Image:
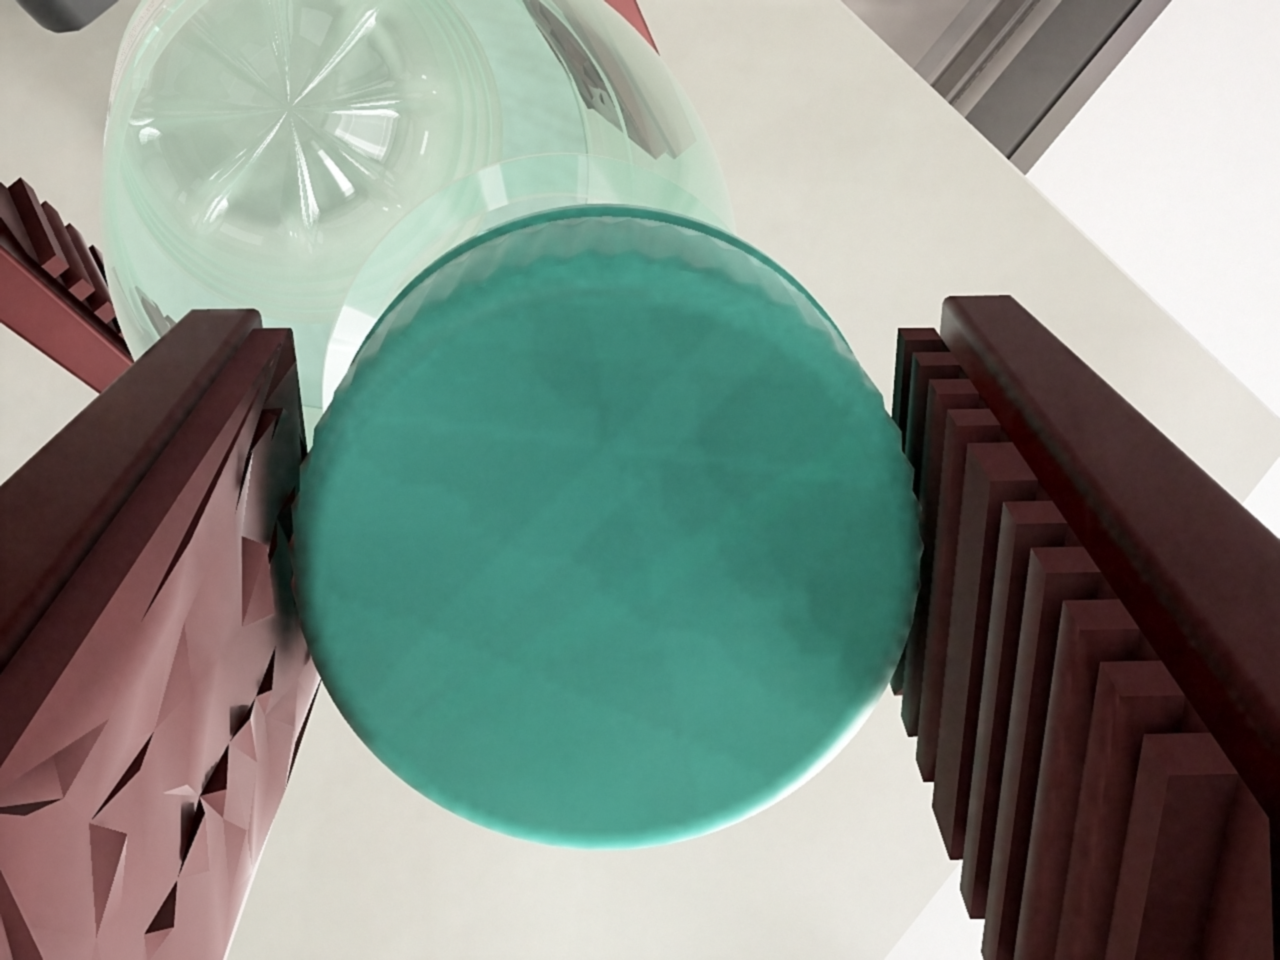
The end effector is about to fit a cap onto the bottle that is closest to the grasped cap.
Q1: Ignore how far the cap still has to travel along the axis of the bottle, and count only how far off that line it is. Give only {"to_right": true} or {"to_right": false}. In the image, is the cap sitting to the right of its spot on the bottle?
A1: {"to_right": false}

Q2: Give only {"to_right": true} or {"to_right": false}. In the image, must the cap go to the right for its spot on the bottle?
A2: {"to_right": true}

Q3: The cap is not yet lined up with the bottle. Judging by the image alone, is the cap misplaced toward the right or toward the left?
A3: Toward the left

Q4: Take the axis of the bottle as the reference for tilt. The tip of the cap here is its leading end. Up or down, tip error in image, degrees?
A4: Down 4°

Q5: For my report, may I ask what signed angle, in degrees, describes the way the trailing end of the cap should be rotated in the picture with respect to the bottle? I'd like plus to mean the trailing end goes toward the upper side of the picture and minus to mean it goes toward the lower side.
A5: -4°

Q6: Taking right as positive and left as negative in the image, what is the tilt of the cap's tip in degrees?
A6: 17°

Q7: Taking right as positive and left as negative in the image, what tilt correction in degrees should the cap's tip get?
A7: -17°
